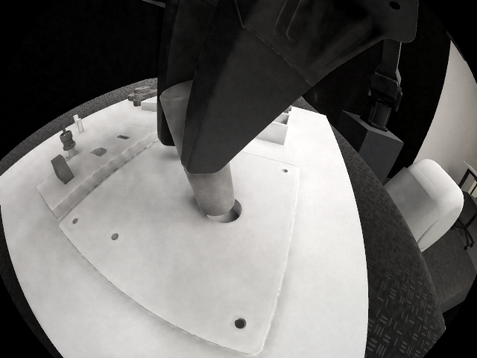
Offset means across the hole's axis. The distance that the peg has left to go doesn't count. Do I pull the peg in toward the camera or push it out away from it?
Push it out away from the camera, 1.8 mm.
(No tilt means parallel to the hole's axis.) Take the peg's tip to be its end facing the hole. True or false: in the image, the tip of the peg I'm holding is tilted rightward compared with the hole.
True
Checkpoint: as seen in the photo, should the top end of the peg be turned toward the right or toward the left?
right
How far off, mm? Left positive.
3.1 mm
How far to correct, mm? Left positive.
-3.1 mm
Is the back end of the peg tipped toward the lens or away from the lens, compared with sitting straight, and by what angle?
Toward the lens, 8°
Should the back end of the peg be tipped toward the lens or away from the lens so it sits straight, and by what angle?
Away from the lens, 8°
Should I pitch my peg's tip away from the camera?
No.
